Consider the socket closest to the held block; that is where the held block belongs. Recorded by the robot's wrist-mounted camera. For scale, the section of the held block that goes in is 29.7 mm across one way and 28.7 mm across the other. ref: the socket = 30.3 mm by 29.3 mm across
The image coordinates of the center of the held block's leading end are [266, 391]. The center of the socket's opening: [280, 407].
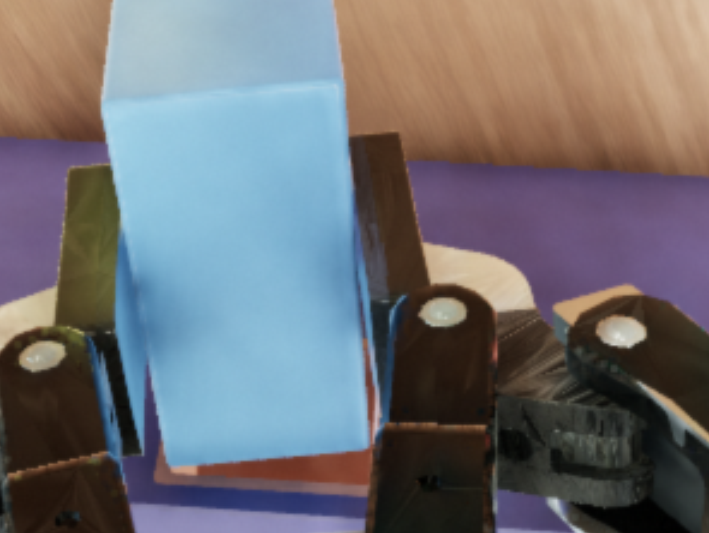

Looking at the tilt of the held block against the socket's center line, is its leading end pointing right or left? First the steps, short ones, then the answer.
Leading end at [266, 391]
50 mm back along its center line: [229, 101]
If it were straight, that would be at [271, 99]
The difference has a component of 42.3 px left
At about 7.83 px/mm, that's 42.3 / 7.83 = 5.4 mm
Its tail end leans asin(5.4 / 50) = 6° that way, so its leading end points right
Answer: right
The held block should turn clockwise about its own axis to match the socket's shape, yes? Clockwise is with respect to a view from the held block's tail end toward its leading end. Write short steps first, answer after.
Across its leading end, its midline runs from [169, 399] to [362, 382]
Matched to the socket, that would run from [170, 392] to [362, 389]
So it's rolled about 6° counterclockwise
Answer: yes
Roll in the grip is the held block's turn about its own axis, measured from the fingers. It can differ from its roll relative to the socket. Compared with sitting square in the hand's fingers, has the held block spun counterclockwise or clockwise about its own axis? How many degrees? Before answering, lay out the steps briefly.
Across its leading end, its midline runs from [169, 399] to [362, 382]
Square in the fingers, that would run from [169, 401] to [362, 381]
So it's rolled about 1° clockwise
Answer: 1 degree clockwise
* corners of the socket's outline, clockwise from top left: [194, 336], [380, 348], [376, 486], [169, 472]
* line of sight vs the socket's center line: 47 degrees
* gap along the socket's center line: 3.5 mm
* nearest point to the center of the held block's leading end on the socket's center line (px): [280, 390]
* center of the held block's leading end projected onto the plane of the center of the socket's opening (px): [265, 408]
